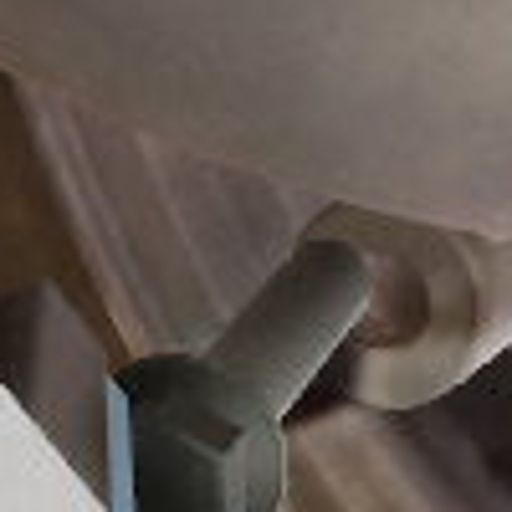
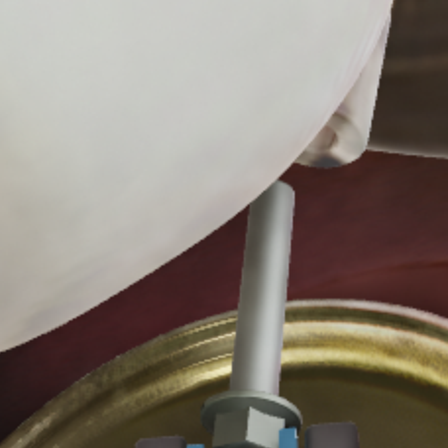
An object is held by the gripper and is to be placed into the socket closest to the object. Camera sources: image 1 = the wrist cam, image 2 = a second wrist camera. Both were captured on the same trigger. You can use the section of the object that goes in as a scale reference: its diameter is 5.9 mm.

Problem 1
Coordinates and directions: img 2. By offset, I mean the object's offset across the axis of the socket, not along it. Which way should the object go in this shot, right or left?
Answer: It should go right.

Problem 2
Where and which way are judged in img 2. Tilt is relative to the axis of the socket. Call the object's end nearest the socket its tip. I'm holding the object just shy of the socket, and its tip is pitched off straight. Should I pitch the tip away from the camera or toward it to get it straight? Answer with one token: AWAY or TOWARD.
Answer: TOWARD

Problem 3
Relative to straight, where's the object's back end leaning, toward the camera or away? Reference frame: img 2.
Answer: It's leaning toward the camera.

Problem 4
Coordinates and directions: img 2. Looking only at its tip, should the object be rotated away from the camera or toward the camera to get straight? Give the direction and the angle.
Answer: Toward the camera, 4°

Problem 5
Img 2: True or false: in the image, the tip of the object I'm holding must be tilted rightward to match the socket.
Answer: True

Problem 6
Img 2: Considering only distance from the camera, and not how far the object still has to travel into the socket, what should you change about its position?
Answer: Move it farther from the camera
